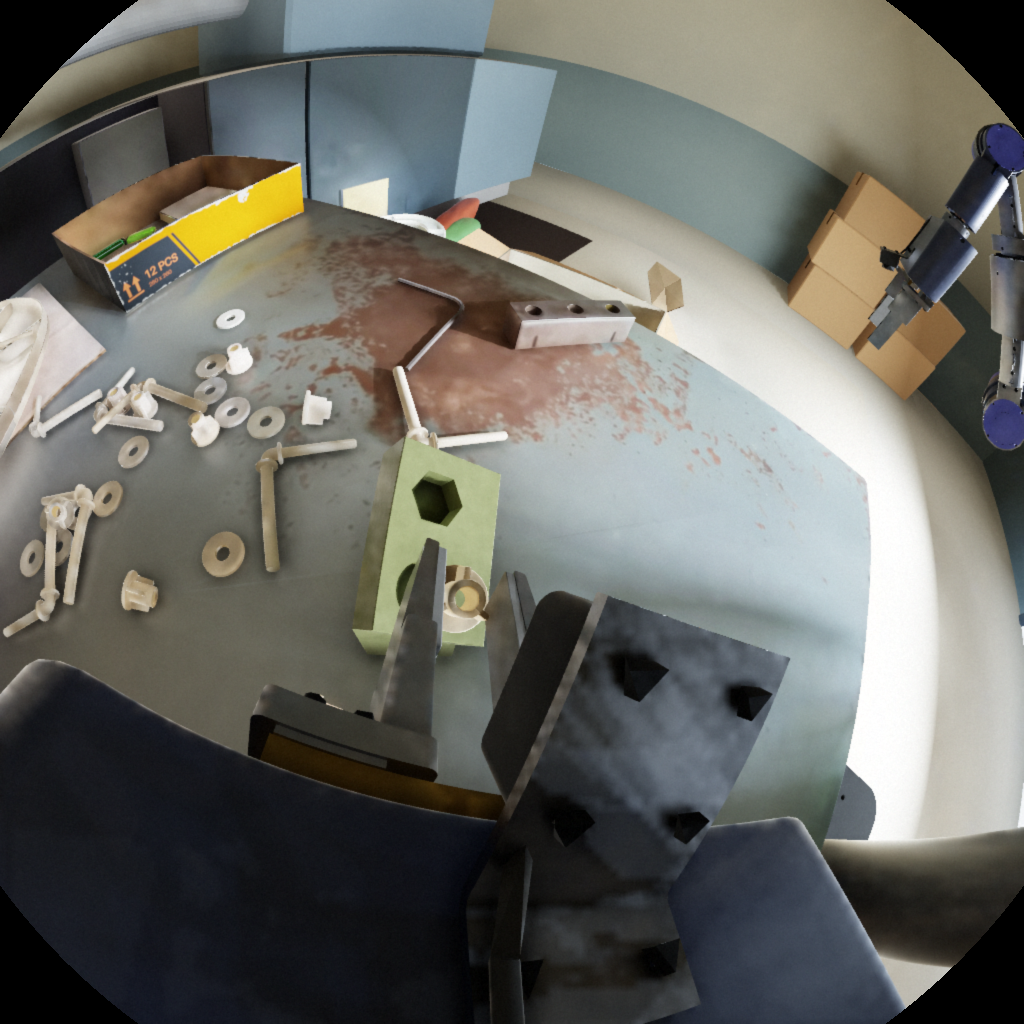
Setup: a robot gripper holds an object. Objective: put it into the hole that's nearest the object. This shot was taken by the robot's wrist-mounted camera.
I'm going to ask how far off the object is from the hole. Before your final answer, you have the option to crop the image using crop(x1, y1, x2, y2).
crop(350, 530, 530, 710)
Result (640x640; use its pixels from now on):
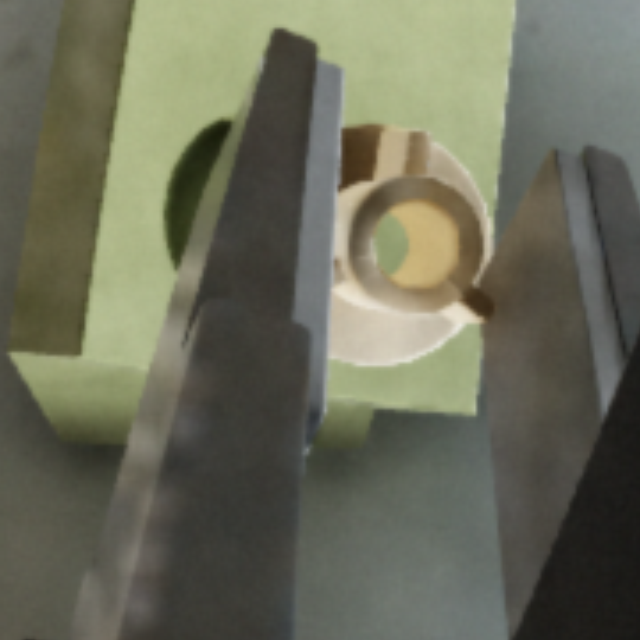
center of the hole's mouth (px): (266, 221)
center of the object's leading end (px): (370, 244)
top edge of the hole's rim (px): (254, 109)
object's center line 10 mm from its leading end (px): (394, 244)
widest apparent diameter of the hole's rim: 225 px
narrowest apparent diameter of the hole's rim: 196 px
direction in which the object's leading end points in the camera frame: [-0.34, 0.19, 0.92]
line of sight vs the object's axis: 12.6 degrees
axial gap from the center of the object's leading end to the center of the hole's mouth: 21.4 mm
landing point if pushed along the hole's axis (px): (270, 253)
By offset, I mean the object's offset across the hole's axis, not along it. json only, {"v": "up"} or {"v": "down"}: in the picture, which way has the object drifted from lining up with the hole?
{"v": "down"}
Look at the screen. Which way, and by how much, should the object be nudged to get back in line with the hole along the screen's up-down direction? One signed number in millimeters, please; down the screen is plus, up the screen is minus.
-3.6 mm
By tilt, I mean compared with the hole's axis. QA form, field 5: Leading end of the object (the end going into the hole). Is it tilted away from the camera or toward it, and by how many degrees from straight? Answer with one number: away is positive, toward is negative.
19.2°
